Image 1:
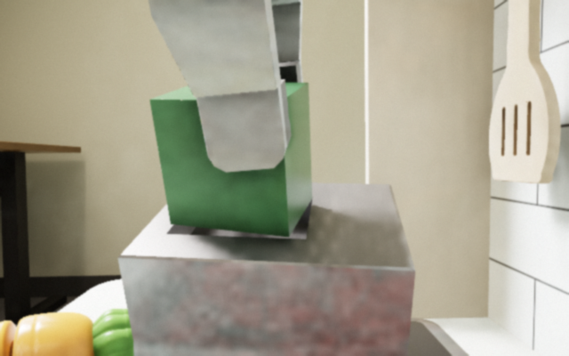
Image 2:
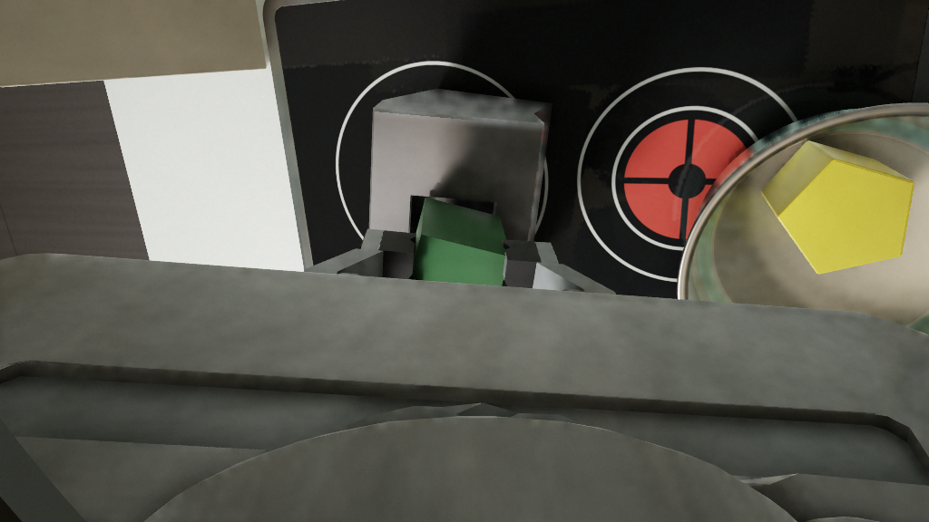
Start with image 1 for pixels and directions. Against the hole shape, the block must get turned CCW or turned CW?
CCW
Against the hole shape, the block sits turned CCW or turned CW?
CW
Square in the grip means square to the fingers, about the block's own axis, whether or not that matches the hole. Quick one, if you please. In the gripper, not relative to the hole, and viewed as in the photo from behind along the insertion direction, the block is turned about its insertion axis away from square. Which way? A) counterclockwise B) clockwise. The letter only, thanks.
B
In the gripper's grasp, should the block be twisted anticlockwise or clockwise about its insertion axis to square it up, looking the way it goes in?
Anticlockwise
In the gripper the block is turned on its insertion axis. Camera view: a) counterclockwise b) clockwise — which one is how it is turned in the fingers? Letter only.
b
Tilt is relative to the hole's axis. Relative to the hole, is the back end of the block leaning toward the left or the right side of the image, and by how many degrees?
Toward the left side, 2 degrees
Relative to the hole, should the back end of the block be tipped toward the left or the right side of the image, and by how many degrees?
Toward the right side, 2 degrees
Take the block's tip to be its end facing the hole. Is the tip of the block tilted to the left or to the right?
The tip is tilted to the right.
